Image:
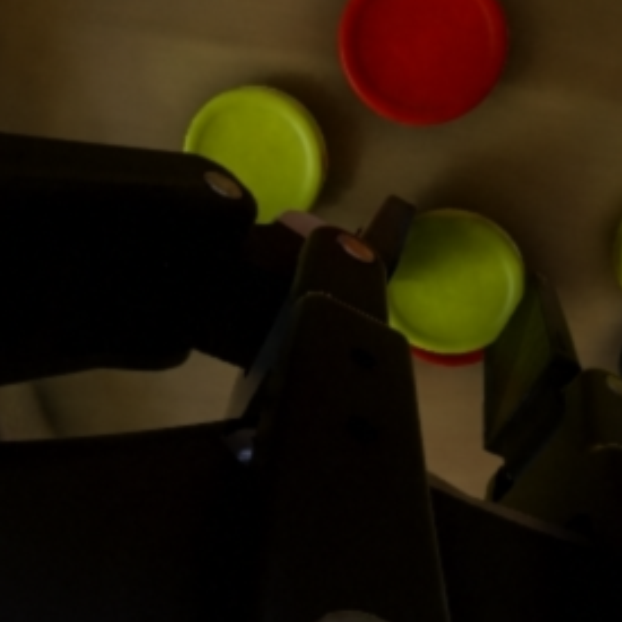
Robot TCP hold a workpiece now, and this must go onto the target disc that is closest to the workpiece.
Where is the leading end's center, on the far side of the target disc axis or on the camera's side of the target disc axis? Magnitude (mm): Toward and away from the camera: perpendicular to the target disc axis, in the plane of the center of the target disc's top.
camera's side, 8.4 mm
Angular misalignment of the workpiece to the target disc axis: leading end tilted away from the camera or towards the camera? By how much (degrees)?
away, 1°
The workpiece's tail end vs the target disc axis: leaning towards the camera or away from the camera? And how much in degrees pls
towards, 1°
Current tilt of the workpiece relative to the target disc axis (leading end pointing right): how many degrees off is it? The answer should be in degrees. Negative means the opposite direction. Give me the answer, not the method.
6
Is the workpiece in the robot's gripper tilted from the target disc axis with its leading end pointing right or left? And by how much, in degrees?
right, 6°
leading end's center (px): (450, 278)
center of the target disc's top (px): (457, 307)
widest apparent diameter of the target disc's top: 141 px
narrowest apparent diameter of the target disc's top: 126 px
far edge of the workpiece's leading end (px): (464, 342)
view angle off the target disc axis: 26°
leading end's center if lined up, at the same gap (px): (458, 312)
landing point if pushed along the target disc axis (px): (449, 274)
